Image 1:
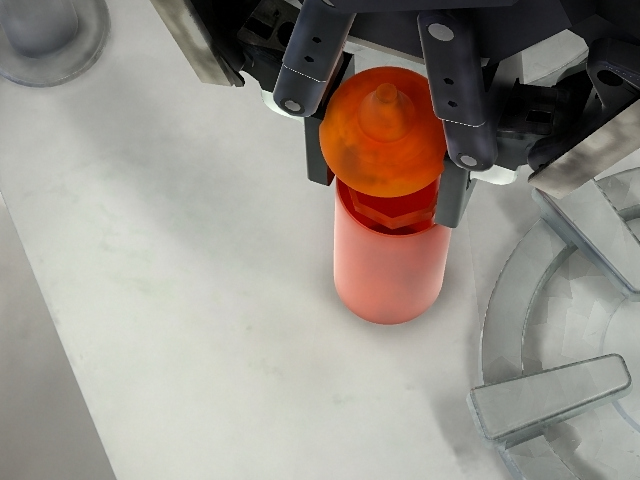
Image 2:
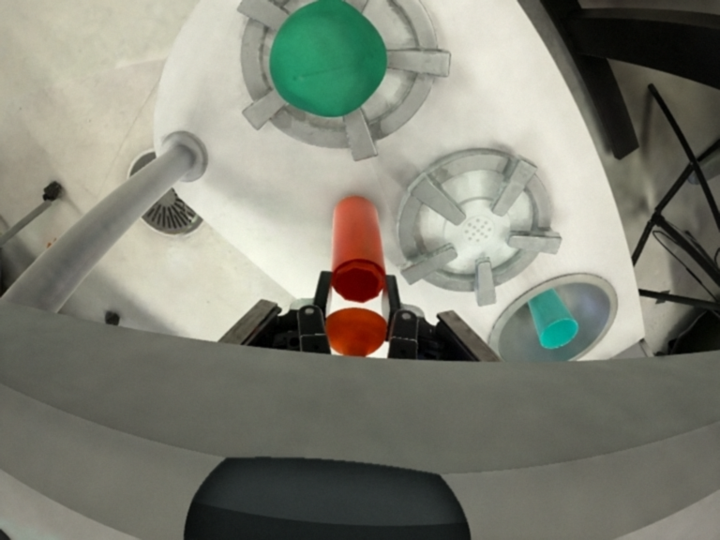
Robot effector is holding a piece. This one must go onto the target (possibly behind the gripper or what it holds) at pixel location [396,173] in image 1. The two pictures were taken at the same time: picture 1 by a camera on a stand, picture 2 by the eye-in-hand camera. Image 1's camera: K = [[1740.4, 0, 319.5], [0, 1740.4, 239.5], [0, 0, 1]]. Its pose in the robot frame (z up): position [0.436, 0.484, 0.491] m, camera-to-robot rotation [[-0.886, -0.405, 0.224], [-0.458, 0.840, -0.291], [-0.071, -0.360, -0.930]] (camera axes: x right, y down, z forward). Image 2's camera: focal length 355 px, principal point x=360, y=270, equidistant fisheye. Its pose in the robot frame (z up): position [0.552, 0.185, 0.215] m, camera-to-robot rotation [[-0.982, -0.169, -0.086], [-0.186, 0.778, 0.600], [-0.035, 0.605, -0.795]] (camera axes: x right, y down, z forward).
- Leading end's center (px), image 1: x=388, y=132
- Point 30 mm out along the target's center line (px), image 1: x=393, y=127
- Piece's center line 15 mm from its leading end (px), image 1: x=384, y=111
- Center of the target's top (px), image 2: x=358, y=285
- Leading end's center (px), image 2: x=355, y=328
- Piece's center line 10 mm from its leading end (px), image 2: x=354, y=343
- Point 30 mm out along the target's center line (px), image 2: x=356, y=320
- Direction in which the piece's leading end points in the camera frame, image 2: [0.03, -0.66, 0.75]
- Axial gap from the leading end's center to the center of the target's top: 32.8 mm
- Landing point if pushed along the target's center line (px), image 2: x=357, y=289
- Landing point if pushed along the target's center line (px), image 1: x=392, y=182
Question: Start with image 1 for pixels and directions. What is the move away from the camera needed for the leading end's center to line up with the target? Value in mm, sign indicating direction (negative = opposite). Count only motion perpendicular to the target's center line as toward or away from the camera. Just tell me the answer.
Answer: 2.8
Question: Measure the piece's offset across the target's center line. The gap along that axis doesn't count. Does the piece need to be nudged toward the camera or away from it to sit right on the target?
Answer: Away from it
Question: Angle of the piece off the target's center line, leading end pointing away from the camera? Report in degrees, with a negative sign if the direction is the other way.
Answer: 4
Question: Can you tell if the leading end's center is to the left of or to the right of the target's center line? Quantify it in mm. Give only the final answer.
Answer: 1.5 mm left
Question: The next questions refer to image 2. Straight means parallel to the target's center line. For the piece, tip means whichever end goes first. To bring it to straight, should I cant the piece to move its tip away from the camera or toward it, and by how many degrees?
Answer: Tip away from the camera, 4°
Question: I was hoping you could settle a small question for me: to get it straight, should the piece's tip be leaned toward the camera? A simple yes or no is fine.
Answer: No
